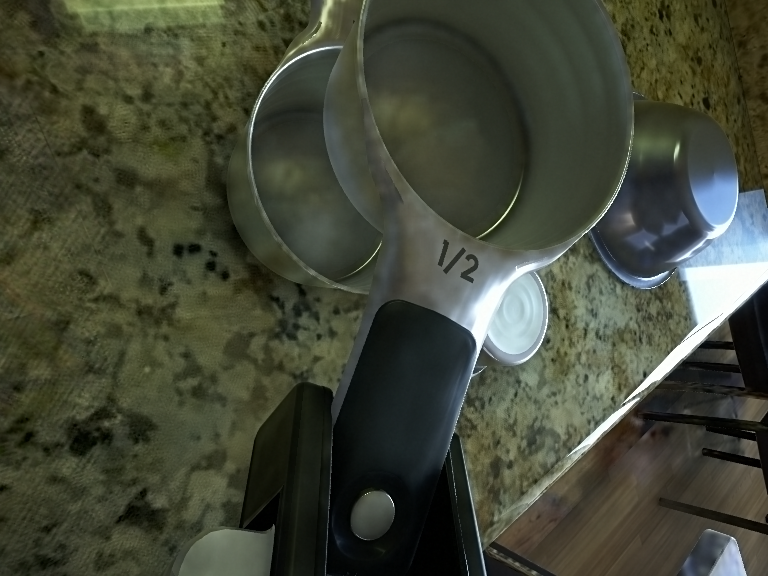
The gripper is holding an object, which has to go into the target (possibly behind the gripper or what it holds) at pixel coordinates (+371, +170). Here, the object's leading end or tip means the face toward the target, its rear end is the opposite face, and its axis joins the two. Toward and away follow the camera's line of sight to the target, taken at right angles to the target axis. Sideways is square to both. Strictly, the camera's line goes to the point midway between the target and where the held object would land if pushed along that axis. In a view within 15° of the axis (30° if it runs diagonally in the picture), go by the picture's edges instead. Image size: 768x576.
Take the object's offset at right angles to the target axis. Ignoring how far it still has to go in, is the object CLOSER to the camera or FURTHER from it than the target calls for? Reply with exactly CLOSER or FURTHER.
CLOSER
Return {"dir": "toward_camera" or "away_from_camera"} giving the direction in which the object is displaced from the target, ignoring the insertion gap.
{"dir": "toward_camera"}
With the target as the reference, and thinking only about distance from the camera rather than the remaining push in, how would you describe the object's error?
Closer to the camera than the target
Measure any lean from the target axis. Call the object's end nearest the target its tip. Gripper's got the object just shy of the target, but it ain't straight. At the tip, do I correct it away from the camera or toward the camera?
Toward
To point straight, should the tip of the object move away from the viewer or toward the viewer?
toward
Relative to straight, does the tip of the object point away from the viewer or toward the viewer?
away
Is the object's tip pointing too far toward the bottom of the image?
Yes
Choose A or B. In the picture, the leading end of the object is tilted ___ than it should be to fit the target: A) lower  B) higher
A
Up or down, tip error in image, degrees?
Down 4°
